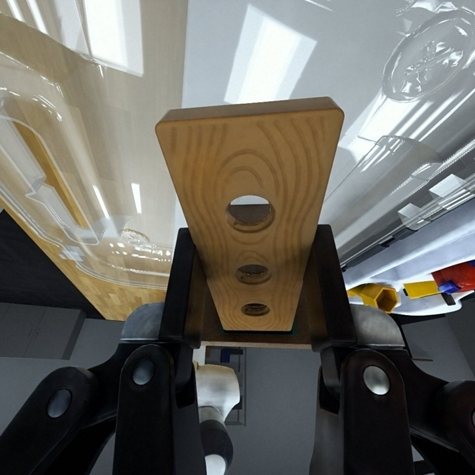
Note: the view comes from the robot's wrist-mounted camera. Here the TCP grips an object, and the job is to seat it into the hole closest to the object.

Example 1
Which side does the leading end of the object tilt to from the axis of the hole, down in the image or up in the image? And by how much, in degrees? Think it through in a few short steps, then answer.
Leading end at [256, 322]
50 mm back along its center line: [254, 276]
If it were straight, that would be at [255, 298]
The difference has a component of 22.4 px up in the image
At about 2.32 px/mm, that's 22.4 / 2.32 = 9.7 mm
Its rear end leans asin(9.7 / 50) = 11° that way, so its leading end points down in the image
So: down, 11°
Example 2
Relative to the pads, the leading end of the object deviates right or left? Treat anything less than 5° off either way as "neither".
neither
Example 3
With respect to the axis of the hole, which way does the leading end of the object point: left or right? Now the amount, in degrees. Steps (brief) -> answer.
Leading end at [256, 322]
50 mm back along its center line: [254, 276]
If it were straight, that would be at [255, 298]
The difference has a component of 0.7 px left
At about 2.4 px/mm, that's 0.7 / 2.4 = 0.3 mm
Its rear end leans asin(0.3 / 50) = 0° that way
So: 0°
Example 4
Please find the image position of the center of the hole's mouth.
[257, 324]
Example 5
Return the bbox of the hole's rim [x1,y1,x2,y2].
[223, 314, 292, 334]
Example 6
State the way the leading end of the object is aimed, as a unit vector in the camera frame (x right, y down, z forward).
[0.09, 0.69, 0.72]
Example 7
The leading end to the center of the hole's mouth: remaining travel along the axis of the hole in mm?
Hard to tell when looking along the axis: roughly 0 to 8 mm. A side view would settle it.
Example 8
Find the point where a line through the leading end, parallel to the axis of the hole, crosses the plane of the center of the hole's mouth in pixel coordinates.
[256, 323]
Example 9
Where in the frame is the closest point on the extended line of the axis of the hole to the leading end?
[257, 323]
